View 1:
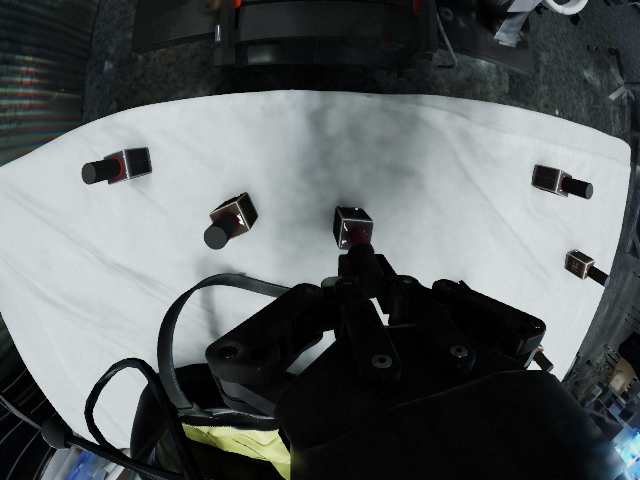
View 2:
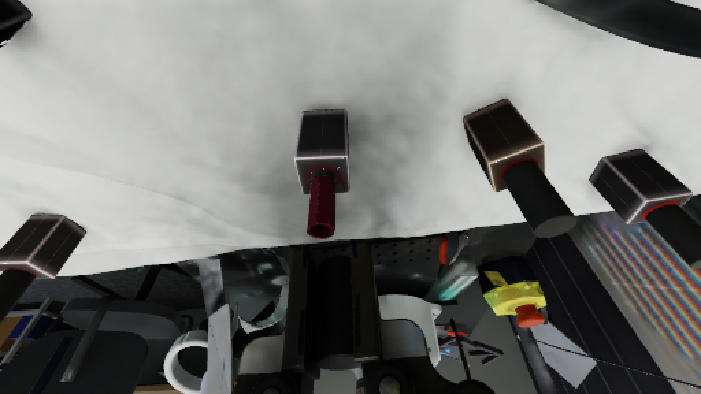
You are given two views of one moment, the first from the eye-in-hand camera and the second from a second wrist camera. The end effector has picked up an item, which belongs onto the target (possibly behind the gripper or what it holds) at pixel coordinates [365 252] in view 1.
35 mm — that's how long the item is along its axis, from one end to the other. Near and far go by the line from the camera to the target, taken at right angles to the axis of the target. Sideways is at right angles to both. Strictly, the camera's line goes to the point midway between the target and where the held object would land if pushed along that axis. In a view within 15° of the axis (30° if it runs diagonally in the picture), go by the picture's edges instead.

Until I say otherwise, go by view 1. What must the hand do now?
Swing the item's rear end 2° right and 3° to the near side, pivoting on its leading end. Move the item 4.0 mm right and 7.4 mm to the far side. Then slide it straight on.
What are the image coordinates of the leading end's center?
(360, 255)
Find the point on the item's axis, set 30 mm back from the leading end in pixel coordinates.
(369, 280)
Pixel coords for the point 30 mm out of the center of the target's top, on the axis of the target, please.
(376, 272)
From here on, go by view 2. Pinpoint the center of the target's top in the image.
(320, 231)
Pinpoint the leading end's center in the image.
(339, 266)
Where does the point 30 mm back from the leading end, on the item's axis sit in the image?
(340, 347)
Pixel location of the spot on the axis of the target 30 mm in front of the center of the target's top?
(318, 300)
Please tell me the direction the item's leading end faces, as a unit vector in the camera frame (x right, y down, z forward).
[-0.04, -0.70, 0.71]
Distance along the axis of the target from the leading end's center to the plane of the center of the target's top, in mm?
15.3 mm
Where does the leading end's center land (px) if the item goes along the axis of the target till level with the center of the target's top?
(338, 235)
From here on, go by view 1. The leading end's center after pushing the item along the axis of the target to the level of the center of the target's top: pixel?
(355, 246)
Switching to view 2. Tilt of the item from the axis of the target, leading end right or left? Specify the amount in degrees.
0°
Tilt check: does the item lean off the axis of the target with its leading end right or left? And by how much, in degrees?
0°
